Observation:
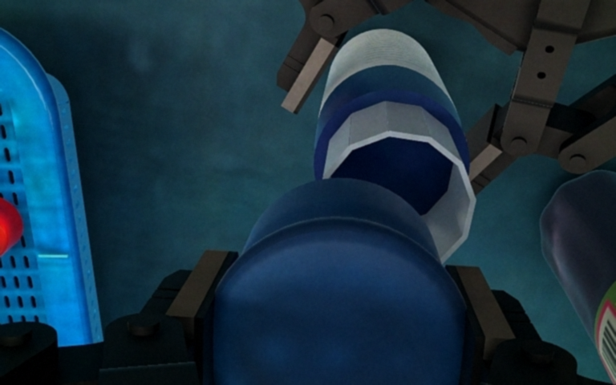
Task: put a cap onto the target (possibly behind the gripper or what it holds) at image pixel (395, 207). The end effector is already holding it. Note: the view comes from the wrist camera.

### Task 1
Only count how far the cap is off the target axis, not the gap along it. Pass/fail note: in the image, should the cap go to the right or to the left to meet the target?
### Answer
To the right
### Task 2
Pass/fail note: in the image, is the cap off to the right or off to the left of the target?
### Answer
Off to the left
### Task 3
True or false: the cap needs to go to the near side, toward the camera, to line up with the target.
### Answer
True
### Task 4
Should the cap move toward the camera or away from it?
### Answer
toward
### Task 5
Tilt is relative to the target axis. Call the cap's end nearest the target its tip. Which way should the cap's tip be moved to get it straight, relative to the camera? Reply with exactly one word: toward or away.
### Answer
toward
